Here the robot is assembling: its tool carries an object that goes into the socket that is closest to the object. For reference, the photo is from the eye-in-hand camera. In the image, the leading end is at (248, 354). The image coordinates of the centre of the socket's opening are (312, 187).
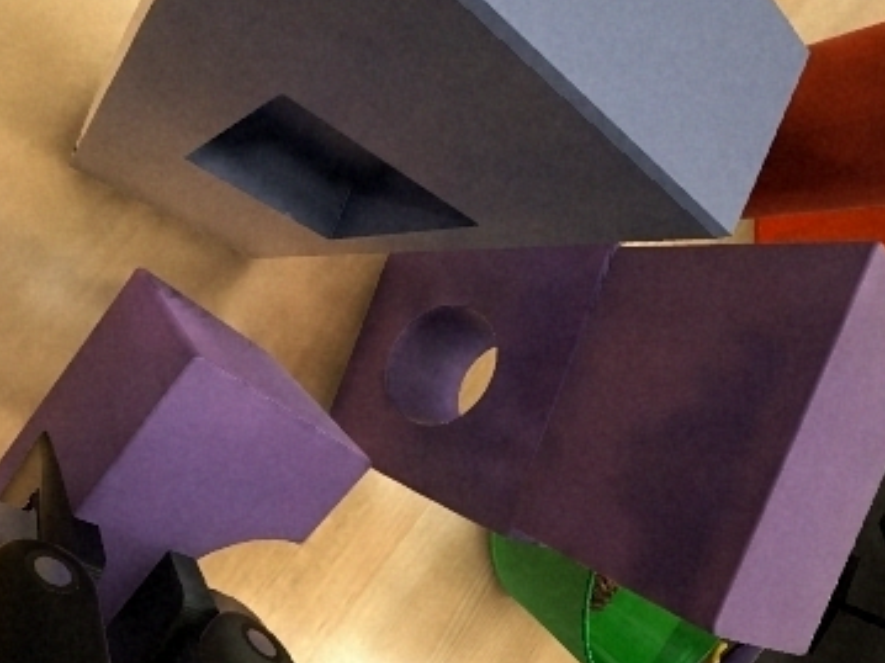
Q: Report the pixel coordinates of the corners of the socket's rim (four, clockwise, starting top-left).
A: (182, 158), (283, 91), (481, 226), (329, 240)

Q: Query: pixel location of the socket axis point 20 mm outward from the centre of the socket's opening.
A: (270, 293)

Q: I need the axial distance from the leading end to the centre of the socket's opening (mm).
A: 31 mm

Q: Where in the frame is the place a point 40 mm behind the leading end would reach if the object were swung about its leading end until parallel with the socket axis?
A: (161, 569)

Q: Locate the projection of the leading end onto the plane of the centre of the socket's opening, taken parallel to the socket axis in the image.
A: (317, 182)

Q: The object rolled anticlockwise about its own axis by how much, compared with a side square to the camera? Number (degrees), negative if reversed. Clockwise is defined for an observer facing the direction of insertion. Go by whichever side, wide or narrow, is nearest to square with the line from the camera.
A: -35

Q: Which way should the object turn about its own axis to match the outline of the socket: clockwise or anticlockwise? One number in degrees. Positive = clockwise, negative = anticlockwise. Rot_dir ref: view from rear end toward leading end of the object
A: -6

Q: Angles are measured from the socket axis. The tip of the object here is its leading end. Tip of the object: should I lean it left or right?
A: Left.

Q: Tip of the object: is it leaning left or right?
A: Right.

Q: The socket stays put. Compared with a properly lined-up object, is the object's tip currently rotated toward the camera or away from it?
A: The tip is rotated 9° toward the camera.

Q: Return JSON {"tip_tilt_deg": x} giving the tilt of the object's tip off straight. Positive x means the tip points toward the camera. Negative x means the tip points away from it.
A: {"tip_tilt_deg": 9}

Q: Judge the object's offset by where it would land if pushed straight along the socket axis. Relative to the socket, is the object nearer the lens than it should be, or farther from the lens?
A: Nearer

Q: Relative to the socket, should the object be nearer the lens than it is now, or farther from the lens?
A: Farther

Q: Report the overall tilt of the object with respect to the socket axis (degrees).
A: 18°
